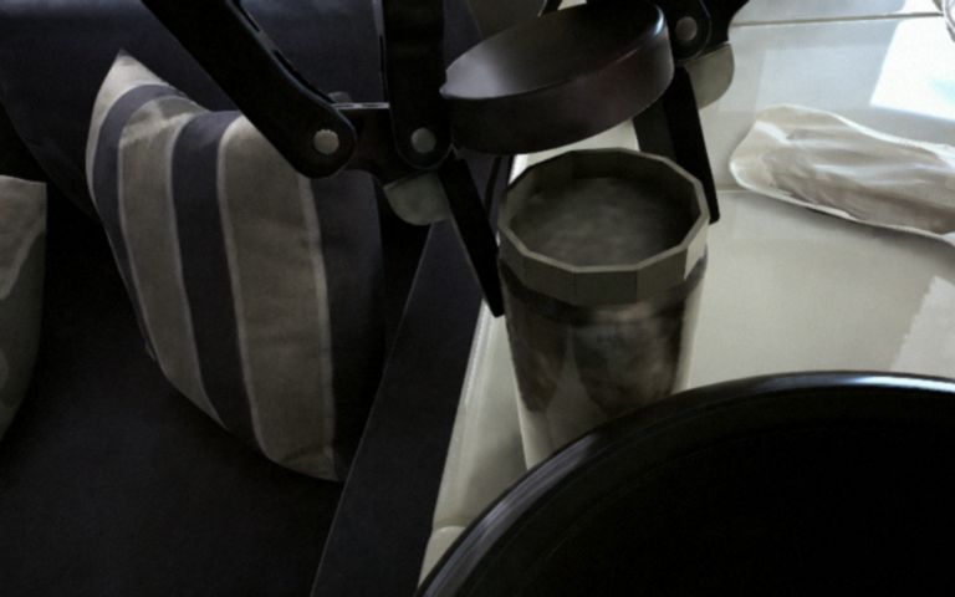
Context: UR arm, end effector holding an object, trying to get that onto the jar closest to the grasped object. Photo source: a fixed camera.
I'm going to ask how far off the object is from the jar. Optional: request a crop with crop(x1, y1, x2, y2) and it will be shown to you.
crop(360, 0, 810, 450)
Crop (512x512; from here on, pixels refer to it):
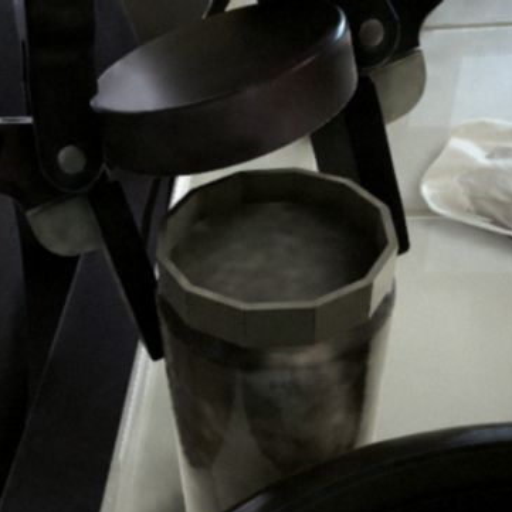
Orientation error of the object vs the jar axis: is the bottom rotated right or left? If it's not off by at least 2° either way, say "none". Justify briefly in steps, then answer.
Bottom at [227, 112]
10 mm back along its center line: [212, 57]
If it were straight, that would be at [225, 57]
The difference has a component of 13.0 px left
At about 6.0 px/mm, that's 13.0 / 6.0 = 2.2 mm
Its tail end leans asin(2.2 / 10) = 13° that way, so its bottom points right
Answer: Right
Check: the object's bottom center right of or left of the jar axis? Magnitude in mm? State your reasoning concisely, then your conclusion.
Bottom at [227, 112], jar at [273, 231]
Gap along the axis ≈ 9.6 mm
Pushed straight on, it lands at [229, 159]
Its miss has a component of 41.9 px left
Scale that way ≈ 5.83 px/mm
Offset = 41.9 / 5.83 = 7.2 mm
Answer: Left, 7.2 mm
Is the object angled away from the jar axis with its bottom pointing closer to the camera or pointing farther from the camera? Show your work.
Bottom at [227, 112]
10 mm back along its center line: [212, 57]
If it were straight, that would be at [225, 57]
The difference has a component of 2.4 px farther from the camera
At about 2.59 px/mm, that's 2.4 / 2.59 = 0.9 mm
Its tail end leans asin(0.9 / 10) = 5° that way, so its bottom points closer to the camera
Answer: Closer
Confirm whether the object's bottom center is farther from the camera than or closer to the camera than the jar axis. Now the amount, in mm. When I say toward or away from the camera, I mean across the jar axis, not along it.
Farther, 22.7 mm
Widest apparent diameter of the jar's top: 240 px
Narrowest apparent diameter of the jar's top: 141 px
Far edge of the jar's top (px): [269, 167]
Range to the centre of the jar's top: 12.7 cm
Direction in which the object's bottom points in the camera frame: [0.33, 0.76, 0.57]
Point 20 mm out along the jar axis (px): [273, 119]
